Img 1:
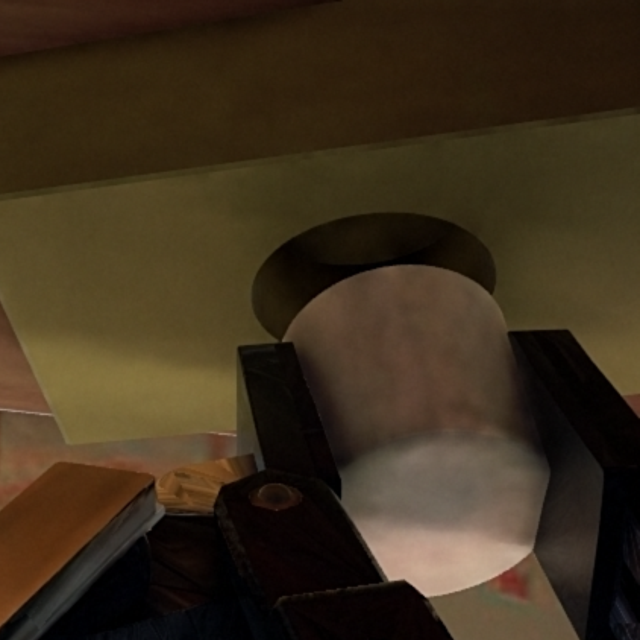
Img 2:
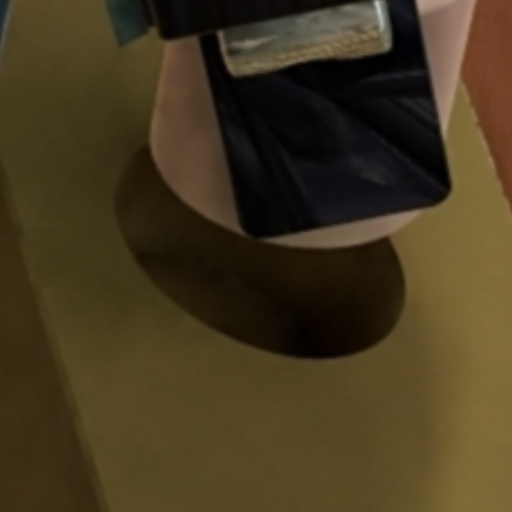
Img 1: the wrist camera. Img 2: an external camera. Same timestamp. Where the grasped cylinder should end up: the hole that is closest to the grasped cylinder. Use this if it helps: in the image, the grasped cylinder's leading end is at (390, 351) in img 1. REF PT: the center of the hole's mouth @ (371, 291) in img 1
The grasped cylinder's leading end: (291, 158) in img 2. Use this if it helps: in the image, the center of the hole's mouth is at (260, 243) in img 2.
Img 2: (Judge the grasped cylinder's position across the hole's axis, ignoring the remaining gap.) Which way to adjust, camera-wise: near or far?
Near.
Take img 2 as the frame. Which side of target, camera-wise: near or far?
Far.
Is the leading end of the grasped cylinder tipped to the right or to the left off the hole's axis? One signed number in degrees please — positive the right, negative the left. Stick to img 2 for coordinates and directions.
13
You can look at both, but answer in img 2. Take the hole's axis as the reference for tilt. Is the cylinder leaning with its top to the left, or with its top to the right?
Top to the left
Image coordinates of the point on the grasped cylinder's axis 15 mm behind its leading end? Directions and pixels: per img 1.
(410, 433)
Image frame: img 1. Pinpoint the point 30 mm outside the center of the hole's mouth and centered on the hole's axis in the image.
(389, 485)
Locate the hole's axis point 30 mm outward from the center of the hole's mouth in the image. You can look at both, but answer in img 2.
(375, 29)
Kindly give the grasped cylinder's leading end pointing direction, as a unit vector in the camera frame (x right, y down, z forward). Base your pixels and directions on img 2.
[-0.13, 0.75, 0.65]
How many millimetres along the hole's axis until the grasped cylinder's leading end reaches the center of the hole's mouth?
10 mm
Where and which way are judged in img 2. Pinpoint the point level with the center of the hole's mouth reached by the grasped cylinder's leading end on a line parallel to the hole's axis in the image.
(252, 232)
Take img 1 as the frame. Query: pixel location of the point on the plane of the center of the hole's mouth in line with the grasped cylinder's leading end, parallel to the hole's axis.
(383, 288)
